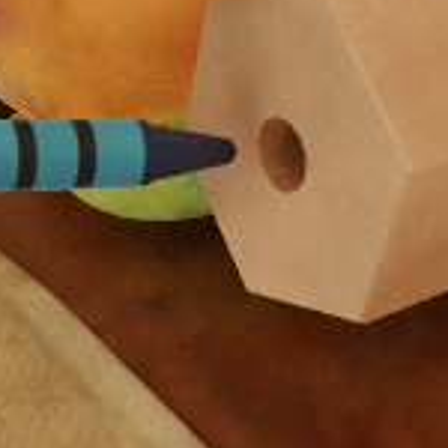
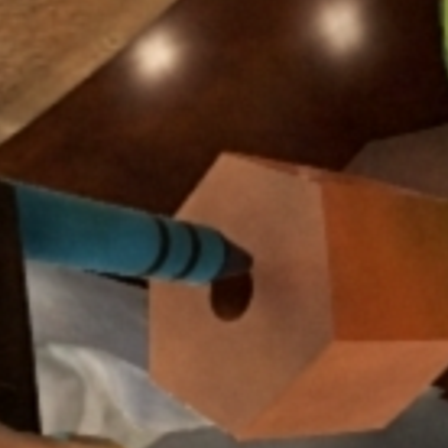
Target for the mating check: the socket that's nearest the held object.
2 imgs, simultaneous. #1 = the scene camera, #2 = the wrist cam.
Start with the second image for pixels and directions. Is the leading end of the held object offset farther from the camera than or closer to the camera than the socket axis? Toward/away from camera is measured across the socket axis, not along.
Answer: Closer
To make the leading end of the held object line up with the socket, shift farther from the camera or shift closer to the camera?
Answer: Farther
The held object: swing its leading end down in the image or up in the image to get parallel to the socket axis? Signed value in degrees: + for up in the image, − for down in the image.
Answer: 1
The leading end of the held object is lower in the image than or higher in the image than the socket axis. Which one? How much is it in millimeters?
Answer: 4.2 mm higher
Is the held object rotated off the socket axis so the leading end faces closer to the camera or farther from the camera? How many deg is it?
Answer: 15° farther
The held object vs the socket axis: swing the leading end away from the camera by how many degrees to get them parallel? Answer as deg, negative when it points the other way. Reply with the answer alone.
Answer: -15
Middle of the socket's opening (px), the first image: [281, 155]
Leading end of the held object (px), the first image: [234, 151]
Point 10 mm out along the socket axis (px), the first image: [210, 174]
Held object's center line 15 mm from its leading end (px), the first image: [111, 153]
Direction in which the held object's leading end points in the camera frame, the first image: [0.88, -0.03, 0.47]
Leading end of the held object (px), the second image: [247, 262]
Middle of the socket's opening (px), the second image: [230, 291]
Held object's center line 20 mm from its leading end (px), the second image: [165, 249]
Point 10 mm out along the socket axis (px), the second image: [178, 286]
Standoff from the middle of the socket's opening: 2.2 mm
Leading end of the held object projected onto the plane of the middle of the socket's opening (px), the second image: [258, 263]
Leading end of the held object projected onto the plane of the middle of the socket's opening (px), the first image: [249, 147]
